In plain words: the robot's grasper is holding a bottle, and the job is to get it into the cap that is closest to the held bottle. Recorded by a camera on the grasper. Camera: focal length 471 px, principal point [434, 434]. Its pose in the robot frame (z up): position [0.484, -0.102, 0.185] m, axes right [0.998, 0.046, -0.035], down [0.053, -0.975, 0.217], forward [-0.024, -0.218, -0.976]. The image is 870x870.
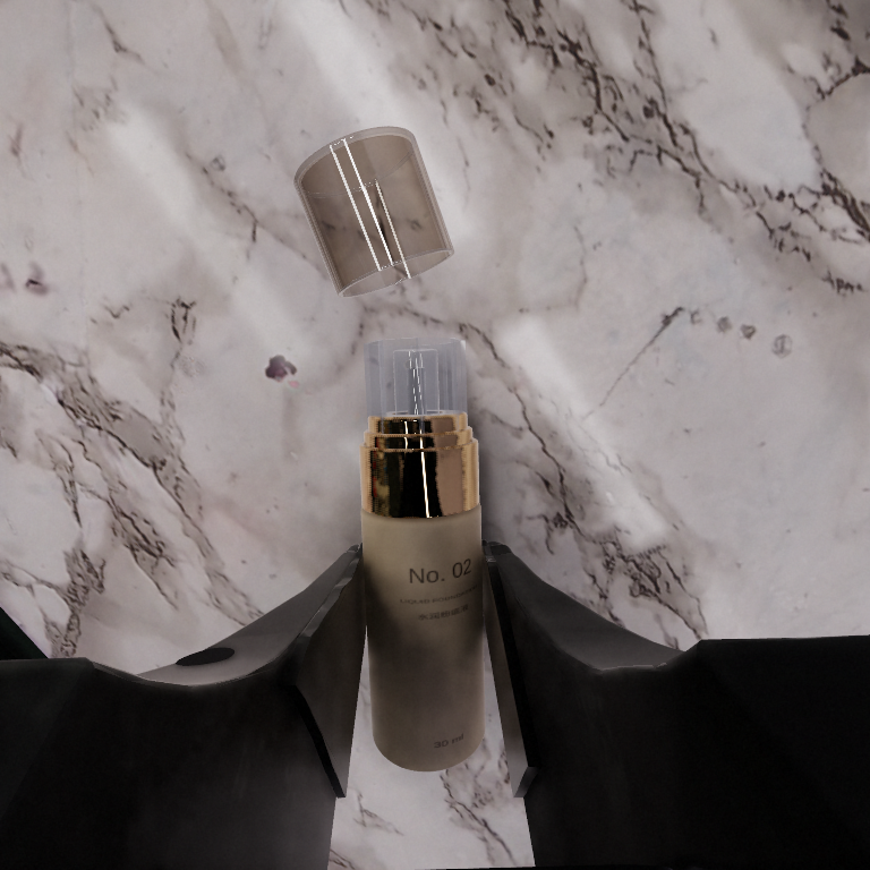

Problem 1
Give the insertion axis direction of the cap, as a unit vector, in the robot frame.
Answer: [-0.39, 0.92, 0.00]

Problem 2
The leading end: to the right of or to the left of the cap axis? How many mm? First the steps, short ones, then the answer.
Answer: Leading end at [414, 341], cap at [396, 275]
Gap along the axis ≈ 18.0 mm
Pushed straight in, it lands at [390, 277]
Its miss has a component of 6.0 px to the left
Scale that way ≈ 3.73 px/mm
Offset = 6.0 / 3.73 = 1.6 mm
Answer: left, 1.6 mm

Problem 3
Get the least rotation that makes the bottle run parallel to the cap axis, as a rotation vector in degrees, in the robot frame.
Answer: [6, 2, 18]

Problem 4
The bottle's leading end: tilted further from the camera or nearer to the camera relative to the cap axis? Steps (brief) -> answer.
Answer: If it were straight, the bottle would be seen about 90° from end-on
It's seen about 85° from end-on
Its rear end leans 90 - 85 = 5° nearer to the camera, so its leading end points further from the camera
Answer: further

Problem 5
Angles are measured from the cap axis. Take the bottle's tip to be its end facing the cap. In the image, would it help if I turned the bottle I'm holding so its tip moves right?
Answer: No

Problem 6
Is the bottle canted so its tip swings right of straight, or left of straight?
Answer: Right

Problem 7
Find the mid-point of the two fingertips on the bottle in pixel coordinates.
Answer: [422, 541]

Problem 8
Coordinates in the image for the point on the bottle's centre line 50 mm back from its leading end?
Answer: [421, 518]

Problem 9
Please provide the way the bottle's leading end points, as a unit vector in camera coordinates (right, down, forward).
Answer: [-0.03, -0.99, -0.11]
